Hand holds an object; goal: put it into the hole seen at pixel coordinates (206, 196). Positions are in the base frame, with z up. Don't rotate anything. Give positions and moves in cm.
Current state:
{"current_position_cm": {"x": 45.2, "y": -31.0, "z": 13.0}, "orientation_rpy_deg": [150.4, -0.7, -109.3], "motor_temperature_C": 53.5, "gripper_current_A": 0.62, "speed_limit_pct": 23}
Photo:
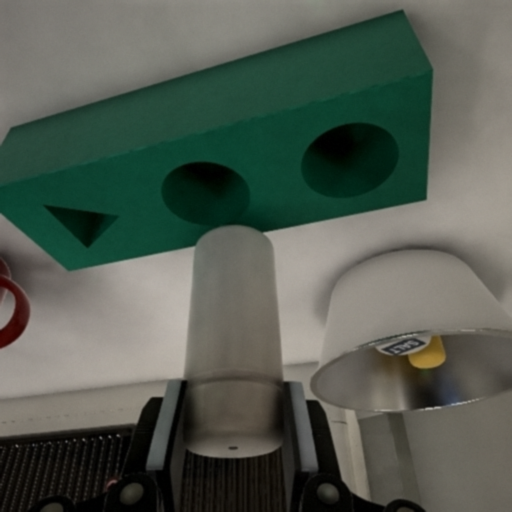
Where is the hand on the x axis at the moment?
45.2

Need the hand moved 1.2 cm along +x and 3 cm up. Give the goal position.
{"x": 46.4, "y": -31.0, "z": 16.0}

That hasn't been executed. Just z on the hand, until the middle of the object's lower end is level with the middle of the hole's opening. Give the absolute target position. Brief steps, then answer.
Now at {"x": 45.2, "y": -31.0, "z": 13.0}
Move by {"x": 0.0, "y": 0.0, "z": -1.3}
x: 45.2 + 0.0 = 45.2
y: -31.0 + 0.0 = -31.0
z: 13.0 - 1.3 = 11.7
Final answer: {"x": 45.2, "y": -31.0, "z": 11.7}

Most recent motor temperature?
53.5 C
